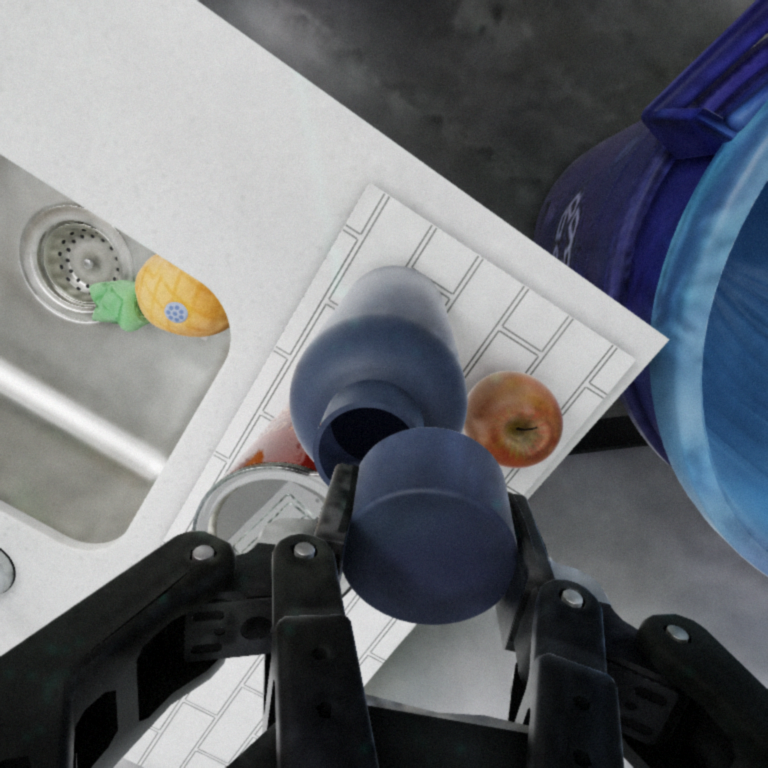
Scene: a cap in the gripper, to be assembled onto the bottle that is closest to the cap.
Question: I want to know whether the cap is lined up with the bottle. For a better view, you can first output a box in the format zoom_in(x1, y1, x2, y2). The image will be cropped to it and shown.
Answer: zoom_in(190, 270, 610, 690)
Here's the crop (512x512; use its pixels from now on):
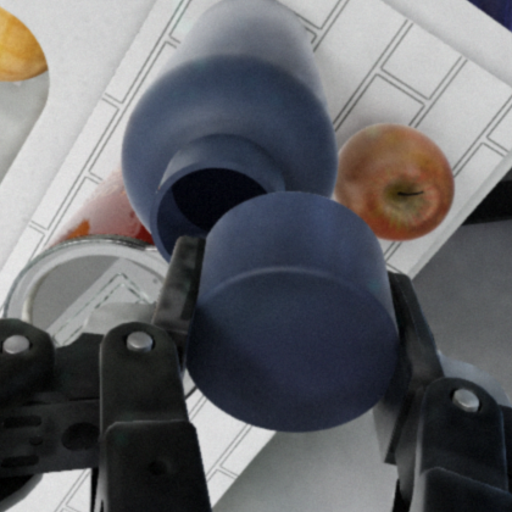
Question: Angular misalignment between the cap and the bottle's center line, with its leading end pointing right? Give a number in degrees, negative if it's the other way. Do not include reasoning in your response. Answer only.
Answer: 2
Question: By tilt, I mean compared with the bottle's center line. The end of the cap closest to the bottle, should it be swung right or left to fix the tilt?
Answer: It should be swung left.
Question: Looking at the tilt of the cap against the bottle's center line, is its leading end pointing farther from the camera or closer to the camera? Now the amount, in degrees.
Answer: Closer, 7 degrees
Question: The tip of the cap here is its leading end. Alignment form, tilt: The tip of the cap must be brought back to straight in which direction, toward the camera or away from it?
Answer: The tip must be brought back 7° away from the camera.
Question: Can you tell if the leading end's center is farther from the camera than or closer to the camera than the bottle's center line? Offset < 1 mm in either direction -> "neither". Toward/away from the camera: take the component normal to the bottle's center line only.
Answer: Closer
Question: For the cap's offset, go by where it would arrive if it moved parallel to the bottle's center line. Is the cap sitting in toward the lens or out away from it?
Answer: in
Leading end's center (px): (291, 269)
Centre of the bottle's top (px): (217, 224)
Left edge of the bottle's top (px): (148, 219)
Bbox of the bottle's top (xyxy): [149, 160, 285, 284]
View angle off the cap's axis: 37 degrees
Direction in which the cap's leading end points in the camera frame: [0.09, -0.43, 0.90]
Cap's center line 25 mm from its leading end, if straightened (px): (294, 334)
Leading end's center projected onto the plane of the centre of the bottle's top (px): (289, 225)
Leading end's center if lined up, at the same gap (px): (209, 268)
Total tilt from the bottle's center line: 7 degrees
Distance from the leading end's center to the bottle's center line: 19.1 mm
